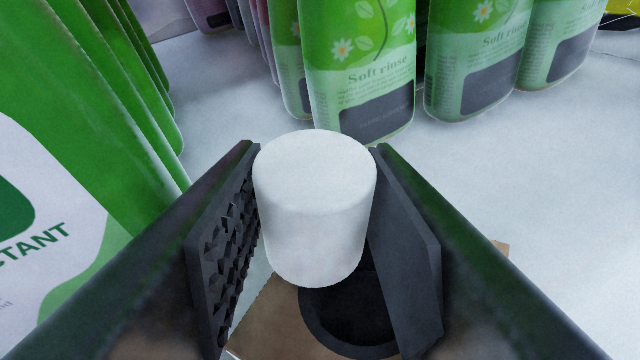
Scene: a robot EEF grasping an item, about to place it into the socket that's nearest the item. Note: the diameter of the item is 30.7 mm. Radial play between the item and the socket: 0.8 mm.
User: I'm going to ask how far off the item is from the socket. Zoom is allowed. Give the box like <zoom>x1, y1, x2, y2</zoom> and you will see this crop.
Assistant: <zoom>180, 70, 470, 360</zoom>
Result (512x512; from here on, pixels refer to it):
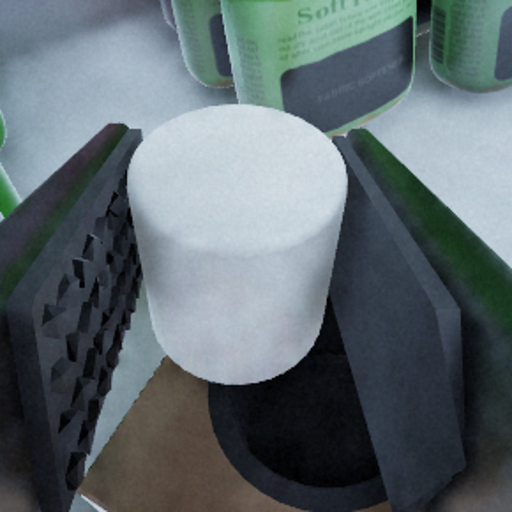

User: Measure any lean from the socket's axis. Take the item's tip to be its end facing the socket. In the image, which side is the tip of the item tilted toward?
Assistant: Left

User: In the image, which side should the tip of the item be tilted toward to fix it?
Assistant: Right

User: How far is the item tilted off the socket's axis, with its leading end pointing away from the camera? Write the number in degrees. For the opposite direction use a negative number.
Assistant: 3.2

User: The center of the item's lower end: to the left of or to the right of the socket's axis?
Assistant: left

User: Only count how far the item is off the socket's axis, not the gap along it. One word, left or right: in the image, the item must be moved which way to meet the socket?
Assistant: right

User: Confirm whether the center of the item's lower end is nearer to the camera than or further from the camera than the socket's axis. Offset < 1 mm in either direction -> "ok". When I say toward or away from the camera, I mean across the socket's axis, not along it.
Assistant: further
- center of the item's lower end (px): (237, 305)
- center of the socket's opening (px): (323, 379)
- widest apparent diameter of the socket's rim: 201 px
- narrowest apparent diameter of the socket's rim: 189 px
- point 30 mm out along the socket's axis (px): (306, 264)
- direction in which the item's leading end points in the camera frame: [-0.01, 0.72, 0.70]
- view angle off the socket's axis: 27.1°
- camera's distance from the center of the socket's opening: 9.1 cm
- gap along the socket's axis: 4.0 mm
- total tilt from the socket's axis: 10.7°
